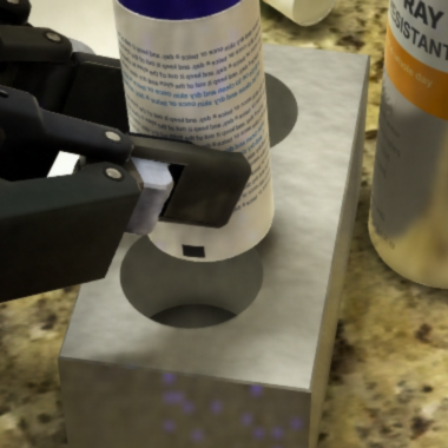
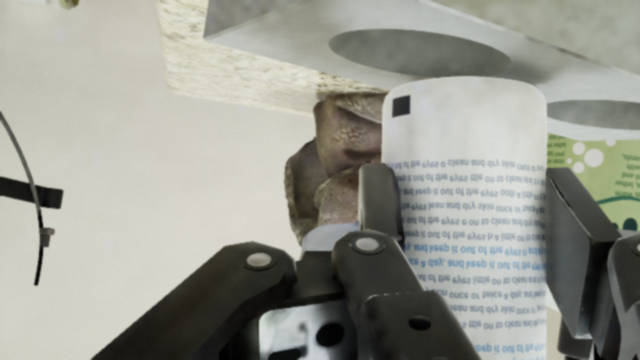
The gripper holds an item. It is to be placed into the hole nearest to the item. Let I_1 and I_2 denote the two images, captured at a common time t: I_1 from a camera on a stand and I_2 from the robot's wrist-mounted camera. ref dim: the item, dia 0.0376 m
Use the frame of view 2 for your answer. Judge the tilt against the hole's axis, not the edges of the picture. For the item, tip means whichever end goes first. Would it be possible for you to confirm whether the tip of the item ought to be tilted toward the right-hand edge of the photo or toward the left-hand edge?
It ought to be tilted toward the right-hand edge.
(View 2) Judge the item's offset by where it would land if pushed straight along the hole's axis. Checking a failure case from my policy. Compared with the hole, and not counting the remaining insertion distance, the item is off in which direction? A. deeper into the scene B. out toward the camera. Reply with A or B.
A
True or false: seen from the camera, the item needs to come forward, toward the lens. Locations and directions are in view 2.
True
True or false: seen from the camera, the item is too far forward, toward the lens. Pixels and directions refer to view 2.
False
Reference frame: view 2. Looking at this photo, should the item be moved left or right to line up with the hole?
It should be moved left.
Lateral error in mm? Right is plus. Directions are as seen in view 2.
11.0 mm
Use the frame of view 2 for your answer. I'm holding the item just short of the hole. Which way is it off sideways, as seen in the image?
Right.
